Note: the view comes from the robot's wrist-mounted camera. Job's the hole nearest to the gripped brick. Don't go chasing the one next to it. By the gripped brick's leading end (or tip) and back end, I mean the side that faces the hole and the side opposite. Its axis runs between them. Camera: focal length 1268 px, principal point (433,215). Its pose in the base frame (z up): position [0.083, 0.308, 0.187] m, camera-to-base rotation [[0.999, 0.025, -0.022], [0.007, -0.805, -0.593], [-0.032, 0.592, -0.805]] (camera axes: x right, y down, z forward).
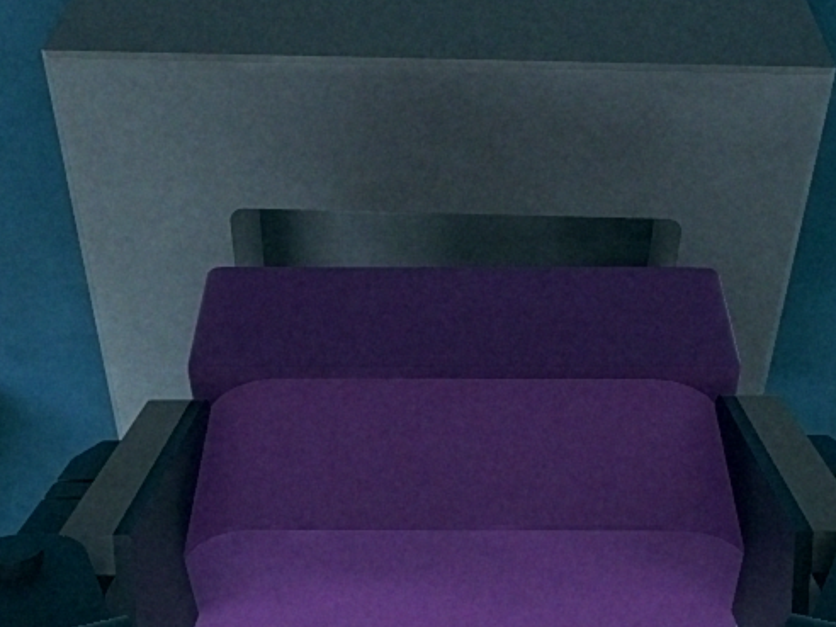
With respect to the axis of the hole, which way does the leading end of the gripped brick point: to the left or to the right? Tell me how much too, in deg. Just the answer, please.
1.5 deg left
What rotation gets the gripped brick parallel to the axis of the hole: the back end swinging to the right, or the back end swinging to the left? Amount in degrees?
1.5 deg left
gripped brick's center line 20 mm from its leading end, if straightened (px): (459,465)
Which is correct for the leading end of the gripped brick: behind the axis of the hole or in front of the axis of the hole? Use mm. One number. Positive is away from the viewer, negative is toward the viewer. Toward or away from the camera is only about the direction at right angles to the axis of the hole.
-14
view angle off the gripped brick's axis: 46.8 deg
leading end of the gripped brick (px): (461,353)
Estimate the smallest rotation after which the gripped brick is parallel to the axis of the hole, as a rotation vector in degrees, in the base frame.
[-4, -1, 0]
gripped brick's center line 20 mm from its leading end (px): (463,473)
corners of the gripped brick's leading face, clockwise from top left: (204,264), (721,265), (689,432), (231,431)
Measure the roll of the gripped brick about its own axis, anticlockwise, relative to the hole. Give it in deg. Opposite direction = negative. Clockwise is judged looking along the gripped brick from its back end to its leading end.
0.6
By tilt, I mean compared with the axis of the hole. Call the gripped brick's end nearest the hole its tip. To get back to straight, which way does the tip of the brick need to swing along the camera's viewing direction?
Away from the camera
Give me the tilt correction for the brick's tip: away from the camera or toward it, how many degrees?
Away from the camera, 4.2°
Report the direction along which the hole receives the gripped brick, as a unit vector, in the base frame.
[0.00, 0.00, -1.00]
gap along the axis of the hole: 27 mm
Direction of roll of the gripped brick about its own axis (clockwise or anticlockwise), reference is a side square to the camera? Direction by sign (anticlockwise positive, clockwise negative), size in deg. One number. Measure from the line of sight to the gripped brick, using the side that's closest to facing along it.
-1.1
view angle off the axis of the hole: 40.3 deg
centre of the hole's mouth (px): (453,303)
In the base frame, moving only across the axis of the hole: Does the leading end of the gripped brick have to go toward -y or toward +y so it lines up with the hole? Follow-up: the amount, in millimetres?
14 mm -y
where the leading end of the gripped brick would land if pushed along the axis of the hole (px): (463,233)
